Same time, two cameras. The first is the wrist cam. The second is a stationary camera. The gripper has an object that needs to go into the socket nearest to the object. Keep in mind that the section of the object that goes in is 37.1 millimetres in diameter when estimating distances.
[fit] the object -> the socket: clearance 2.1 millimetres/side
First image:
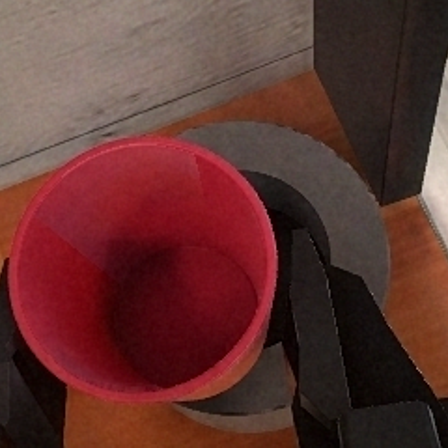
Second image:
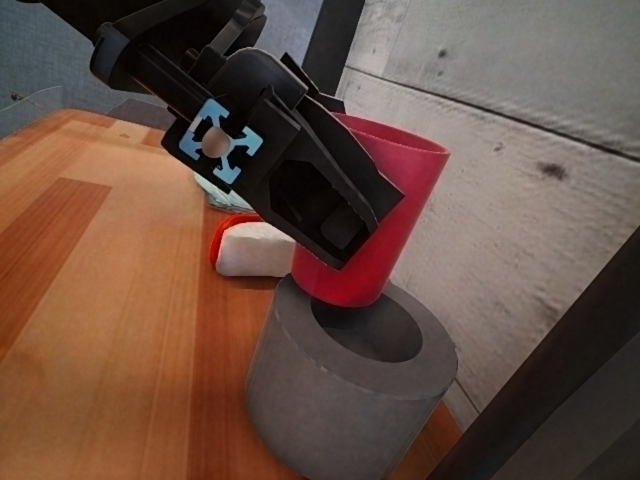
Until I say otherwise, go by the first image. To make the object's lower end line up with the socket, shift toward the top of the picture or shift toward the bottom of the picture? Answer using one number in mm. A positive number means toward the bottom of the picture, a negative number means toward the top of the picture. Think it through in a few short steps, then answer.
Leading end at (187, 317), socket at (235, 258)
Gap along the axis ≈ 4.6 mm
Pushed straight in, it lands at (190, 321)
Its miss has a component of 62.5 px toward the bottom of the picture
Scale that way ≈ 4.53 px/mm
Offset = 62.5 / 4.53 = 13.8 mm
=> -13.8
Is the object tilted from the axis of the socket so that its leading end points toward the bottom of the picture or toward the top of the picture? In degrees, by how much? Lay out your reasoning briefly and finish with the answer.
Leading end at (187, 317)
50 mm back along its center line: (145, 269)
If it were straight, that would be at (145, 252)
The difference has a component of 17.1 px toward the bottom of the picture
At about 6.18 px/mm, that's 17.1 / 6.18 = 2.8 mm
Its top leans asin(2.8 / 50) = 3° that way, so its leading end points toward the top of the picture
=> up, 3°
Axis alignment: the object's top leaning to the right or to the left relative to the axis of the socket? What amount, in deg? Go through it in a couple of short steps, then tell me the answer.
Leading end at (187, 317)
50 mm back along its center line: (145, 269)
If it were straight, that would be at (145, 252)
The difference has a component of 1.1 px to the right
At about 6.3 px/mm, that's 1.1 / 6.3 = 0.2 mm
Its top leans asin(0.2 / 50) = 0° that way
=> 0°
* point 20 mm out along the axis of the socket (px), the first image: (227, 231)
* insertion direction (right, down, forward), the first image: [0.10, 0.35, 0.93]
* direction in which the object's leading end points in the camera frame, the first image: [0.10, 0.30, 0.95]
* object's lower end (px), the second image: (335, 279)
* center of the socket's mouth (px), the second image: (366, 316)
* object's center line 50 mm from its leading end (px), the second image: (379, 146)
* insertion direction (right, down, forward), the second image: [-0.31, 0.86, 0.41]
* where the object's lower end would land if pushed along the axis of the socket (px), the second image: (331, 289)
